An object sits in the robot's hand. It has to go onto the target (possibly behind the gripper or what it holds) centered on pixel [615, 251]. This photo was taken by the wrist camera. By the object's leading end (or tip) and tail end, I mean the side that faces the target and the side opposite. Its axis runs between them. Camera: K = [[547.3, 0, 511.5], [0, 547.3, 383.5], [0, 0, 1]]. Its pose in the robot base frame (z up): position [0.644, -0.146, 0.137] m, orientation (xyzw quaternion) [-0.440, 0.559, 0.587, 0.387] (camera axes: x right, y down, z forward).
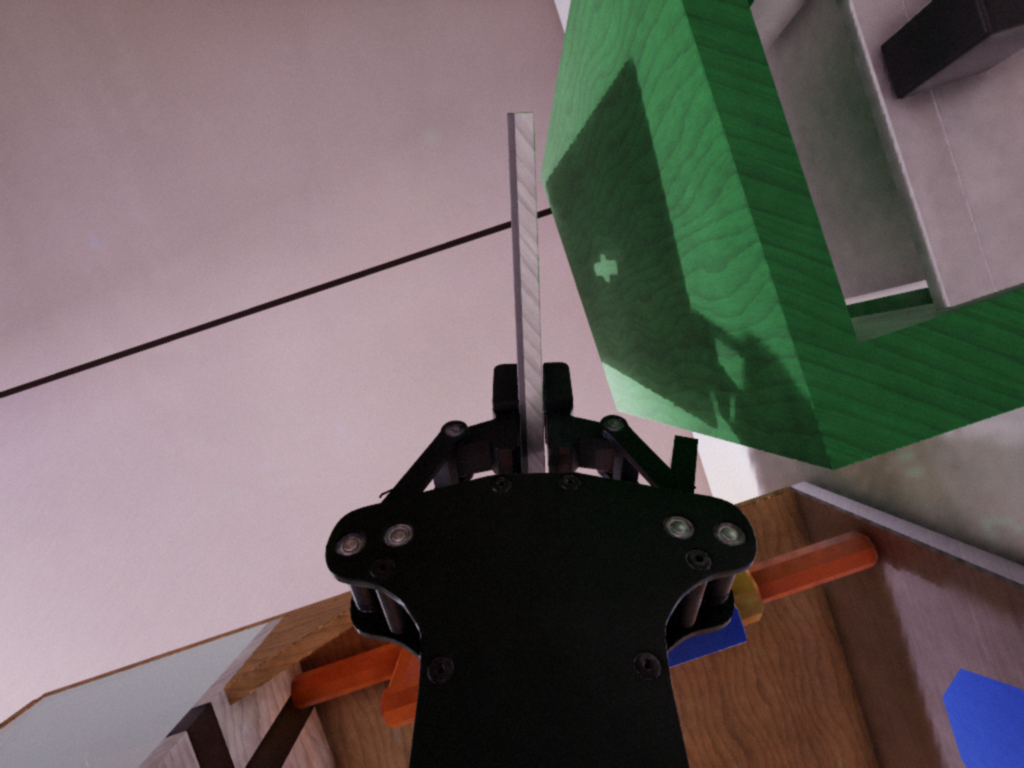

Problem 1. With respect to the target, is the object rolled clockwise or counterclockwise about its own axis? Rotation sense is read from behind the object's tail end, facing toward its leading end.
clockwise

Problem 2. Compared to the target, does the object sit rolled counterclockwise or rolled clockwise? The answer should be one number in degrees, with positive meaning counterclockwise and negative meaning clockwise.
-12

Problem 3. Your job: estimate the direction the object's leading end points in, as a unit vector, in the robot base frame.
[-0.27, -0.06, -0.96]

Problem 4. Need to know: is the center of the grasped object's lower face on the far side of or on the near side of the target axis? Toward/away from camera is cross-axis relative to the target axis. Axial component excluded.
far side

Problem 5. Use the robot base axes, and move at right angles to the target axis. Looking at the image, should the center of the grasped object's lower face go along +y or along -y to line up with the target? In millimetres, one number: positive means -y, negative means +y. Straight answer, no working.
20

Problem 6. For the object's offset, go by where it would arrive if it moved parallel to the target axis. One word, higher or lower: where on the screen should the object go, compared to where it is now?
higher

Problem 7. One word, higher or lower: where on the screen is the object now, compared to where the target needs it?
lower

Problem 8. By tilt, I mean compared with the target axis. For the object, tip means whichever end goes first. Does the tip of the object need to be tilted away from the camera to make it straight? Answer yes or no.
yes

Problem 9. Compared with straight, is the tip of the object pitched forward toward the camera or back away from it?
The tip is pitched forward toward the camera.

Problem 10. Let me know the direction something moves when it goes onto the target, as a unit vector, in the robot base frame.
[0.00, 0.00, -1.00]

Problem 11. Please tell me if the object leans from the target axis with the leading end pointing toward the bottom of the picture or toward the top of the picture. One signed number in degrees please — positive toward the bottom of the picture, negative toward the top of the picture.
16

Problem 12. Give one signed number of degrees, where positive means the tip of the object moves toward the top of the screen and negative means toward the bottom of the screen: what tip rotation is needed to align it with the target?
16
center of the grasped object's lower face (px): (534, 303)
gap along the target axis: 35 mm
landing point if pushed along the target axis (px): (610, 278)
